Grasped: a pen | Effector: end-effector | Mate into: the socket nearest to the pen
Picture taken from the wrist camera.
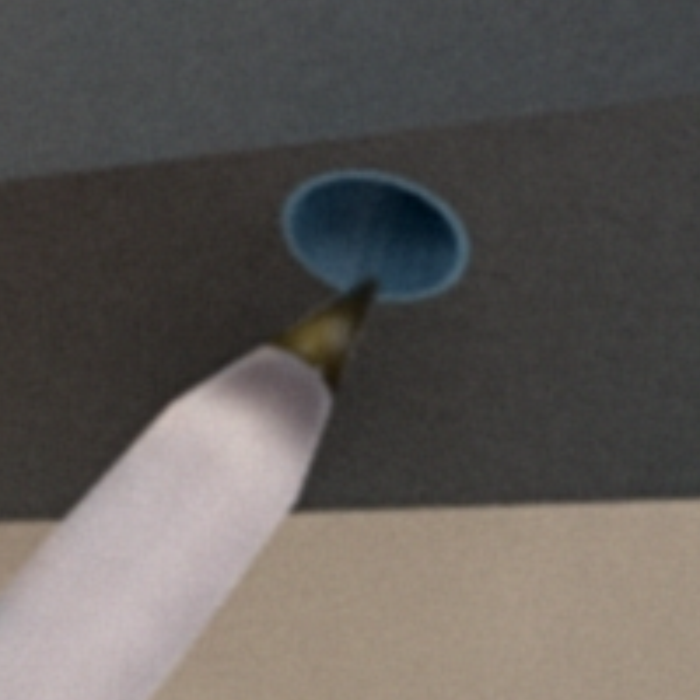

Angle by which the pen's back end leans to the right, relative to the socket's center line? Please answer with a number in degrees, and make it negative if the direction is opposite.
-18
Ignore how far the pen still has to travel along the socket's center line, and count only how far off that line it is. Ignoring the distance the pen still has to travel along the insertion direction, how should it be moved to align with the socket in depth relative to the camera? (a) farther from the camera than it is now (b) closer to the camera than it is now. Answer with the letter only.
a
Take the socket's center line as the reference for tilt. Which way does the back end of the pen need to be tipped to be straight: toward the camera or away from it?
The back end needs to be tipped toward the camera.
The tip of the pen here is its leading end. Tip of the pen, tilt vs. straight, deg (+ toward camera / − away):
6°
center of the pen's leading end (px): x=373, y=281
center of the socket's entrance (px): x=374, y=237
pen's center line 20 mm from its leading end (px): x=201, y=490
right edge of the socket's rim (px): x=458, y=263
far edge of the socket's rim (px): x=357, y=290
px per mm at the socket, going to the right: 14.7
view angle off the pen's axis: 57°
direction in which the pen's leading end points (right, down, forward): [0.63, -0.63, 0.46]
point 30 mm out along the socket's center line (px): x=265, y=584
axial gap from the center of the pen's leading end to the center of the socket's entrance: 7.5 mm
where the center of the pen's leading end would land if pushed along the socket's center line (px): x=398, y=200
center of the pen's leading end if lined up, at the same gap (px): x=349, y=316
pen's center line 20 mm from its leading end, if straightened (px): x=299, y=518
